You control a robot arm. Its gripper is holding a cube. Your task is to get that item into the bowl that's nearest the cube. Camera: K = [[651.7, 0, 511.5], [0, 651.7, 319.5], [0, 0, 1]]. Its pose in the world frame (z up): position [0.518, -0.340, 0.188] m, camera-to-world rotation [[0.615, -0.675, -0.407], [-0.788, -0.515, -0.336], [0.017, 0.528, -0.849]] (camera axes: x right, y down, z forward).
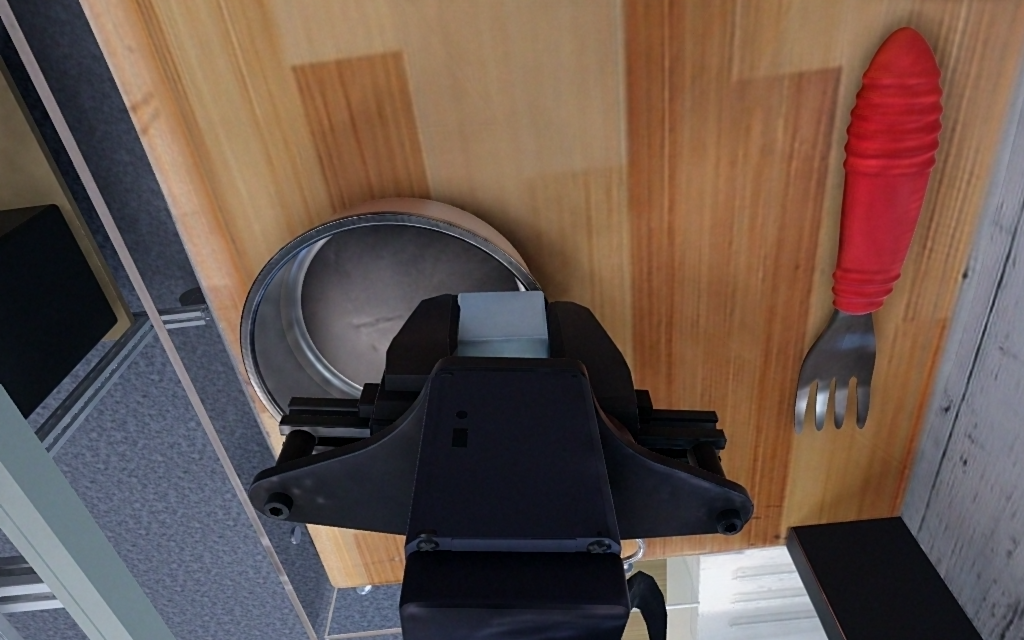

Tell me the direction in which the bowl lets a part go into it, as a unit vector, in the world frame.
[0.00, 0.00, -1.00]
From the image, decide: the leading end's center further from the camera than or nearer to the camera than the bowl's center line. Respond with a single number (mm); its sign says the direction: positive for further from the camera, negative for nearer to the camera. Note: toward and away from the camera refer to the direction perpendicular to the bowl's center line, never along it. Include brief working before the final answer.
Leading end at x=503, y=326, bowl at x=402, y=362
Gap along the axis ≈ 2.1 mm
Pushed straight in, it lands at x=502, y=323
Its miss has a component of 49.5 px nearer to the camera
Scale that way ≈ 2.82 px/mm
Offset = 49.5 / 2.82 = 17.6 mm
Answer: -17.6
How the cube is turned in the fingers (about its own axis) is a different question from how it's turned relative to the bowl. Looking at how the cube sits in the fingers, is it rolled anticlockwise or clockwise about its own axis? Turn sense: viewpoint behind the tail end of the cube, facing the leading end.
Anticlockwise
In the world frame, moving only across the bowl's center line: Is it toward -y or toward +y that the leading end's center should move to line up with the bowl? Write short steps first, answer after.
Move to the right ≈ -27.9 mm, along [0.50, -0.87, 0.00]
Move further from the camera ≈ 17.5 mm, along [-0.87, -0.50, 0.00]
y: -27.9 × -0.87 + 17.5 × -0.5 = 15.5 mm
Answer: +y
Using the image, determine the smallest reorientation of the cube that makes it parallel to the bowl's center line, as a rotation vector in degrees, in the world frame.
[-1, 2, 0]
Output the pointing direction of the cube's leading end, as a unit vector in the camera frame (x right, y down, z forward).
[0.00, -0.56, 0.83]
